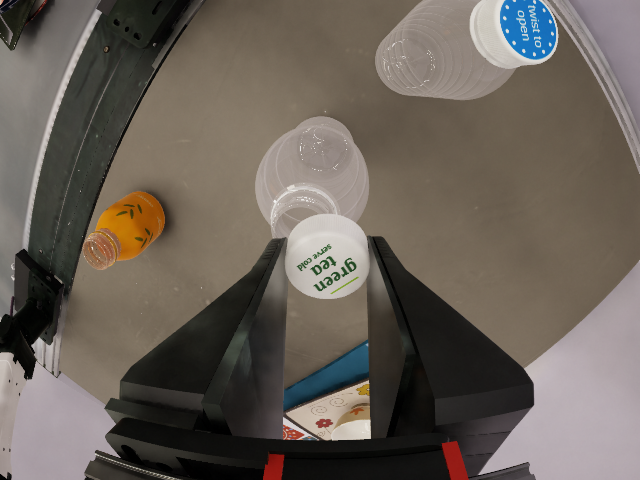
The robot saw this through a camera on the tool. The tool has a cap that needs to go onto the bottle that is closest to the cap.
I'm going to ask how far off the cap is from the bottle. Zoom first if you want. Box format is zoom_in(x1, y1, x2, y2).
zoom_in(220, 140, 440, 360)
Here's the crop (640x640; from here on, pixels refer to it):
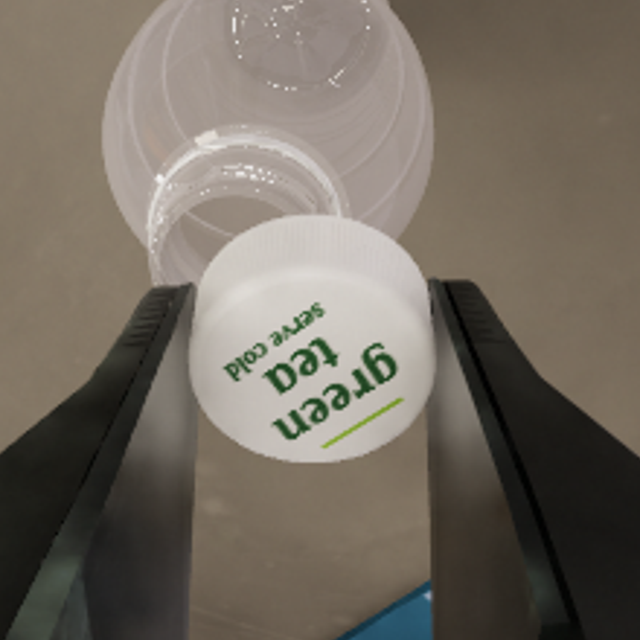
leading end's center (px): [312, 317]
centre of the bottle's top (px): [236, 269]
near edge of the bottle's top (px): [246, 185]
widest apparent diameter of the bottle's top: 178 px
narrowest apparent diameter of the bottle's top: 158 px
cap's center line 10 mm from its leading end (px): [312, 364]
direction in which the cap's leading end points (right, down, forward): [0.02, -0.55, 0.84]
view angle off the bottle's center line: 26 deg
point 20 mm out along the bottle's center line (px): [220, 340]
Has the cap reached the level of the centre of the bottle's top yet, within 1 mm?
no
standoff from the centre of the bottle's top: 10.9 mm
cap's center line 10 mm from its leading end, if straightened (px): [310, 356]
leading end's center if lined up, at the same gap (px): [228, 305]
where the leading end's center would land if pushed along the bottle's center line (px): [314, 280]
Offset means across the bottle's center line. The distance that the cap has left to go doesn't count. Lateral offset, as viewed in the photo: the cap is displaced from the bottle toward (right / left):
Right
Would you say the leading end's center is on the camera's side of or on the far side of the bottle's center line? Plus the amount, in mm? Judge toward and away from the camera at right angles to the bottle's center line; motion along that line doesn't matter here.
0.0 mm
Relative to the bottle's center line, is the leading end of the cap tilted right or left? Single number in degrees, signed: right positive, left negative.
-2
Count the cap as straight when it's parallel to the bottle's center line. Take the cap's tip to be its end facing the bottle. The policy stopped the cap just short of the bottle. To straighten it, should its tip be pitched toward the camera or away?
Its tip should be pitched away from the camera.
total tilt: 7 deg
